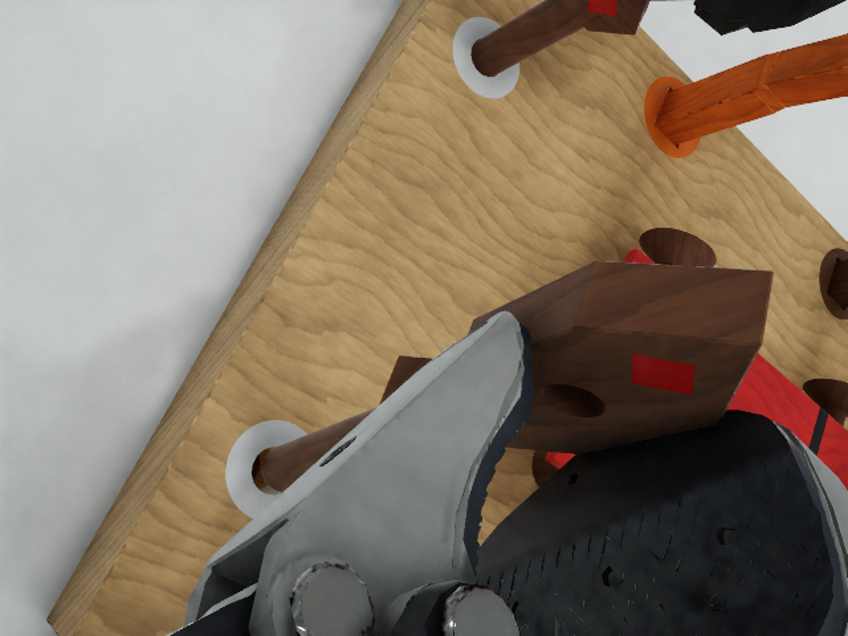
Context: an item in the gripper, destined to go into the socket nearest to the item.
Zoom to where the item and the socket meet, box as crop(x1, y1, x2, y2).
crop(200, 400, 340, 540)
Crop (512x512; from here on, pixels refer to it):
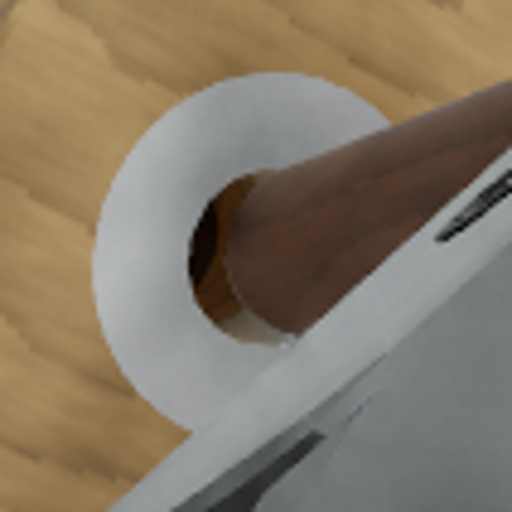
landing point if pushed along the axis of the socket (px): (276, 256)
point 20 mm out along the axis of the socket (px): (397, 280)
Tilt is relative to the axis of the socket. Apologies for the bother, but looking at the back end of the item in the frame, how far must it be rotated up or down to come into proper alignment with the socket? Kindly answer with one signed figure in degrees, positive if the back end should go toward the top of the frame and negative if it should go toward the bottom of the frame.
-11°
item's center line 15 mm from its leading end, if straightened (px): (382, 275)
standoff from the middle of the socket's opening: 1.8 mm
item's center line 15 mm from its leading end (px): (380, 227)
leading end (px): (287, 258)
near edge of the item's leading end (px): (218, 246)
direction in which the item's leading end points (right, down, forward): [-0.52, 0.27, 0.81]
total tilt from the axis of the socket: 11°
